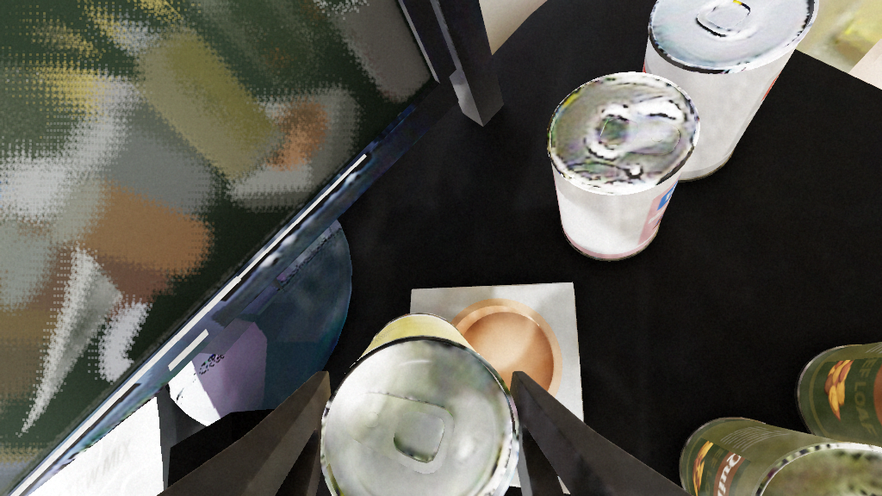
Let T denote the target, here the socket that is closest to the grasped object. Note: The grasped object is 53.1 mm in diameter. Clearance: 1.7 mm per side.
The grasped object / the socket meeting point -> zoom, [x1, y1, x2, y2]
[150, 36, 610, 496]
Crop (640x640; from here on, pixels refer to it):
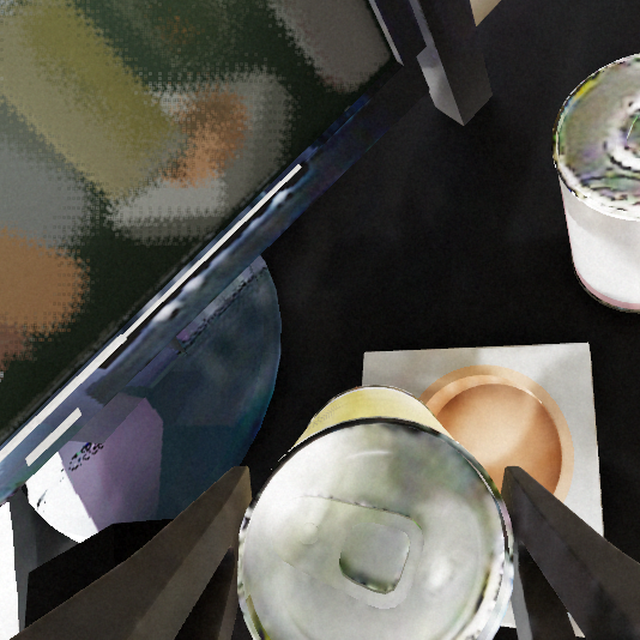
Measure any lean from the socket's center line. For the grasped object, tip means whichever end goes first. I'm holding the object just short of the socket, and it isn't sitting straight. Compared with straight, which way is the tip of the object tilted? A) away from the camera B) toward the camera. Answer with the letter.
A
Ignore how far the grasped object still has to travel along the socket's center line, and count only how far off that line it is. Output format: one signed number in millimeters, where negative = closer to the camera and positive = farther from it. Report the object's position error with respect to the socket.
34
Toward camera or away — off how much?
34 mm away from the camera.
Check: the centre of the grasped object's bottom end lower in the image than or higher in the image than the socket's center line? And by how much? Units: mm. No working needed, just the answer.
9 mm lower
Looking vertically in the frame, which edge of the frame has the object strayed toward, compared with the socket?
The bottom edge
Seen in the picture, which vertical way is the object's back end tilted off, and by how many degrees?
Down, 10°
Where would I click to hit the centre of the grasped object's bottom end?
(374, 460)
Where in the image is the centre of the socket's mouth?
(482, 451)
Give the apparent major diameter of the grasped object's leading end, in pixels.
154
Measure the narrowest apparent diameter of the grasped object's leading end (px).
148
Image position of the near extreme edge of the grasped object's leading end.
(448, 464)
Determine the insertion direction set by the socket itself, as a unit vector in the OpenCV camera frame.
[0.35, 0.32, 0.88]
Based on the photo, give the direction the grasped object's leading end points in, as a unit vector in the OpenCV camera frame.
[-0.06, 0.10, 0.99]
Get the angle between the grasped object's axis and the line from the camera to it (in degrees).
12
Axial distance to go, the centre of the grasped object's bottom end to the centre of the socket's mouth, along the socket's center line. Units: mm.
Hard to tell from nearly end-on: roughly 16 to 37 mm. A look from the side would help.
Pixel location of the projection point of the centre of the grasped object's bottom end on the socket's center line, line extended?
(469, 448)
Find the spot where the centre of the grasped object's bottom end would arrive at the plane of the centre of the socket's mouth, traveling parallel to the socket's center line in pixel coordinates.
(394, 462)
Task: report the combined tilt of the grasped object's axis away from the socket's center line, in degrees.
28
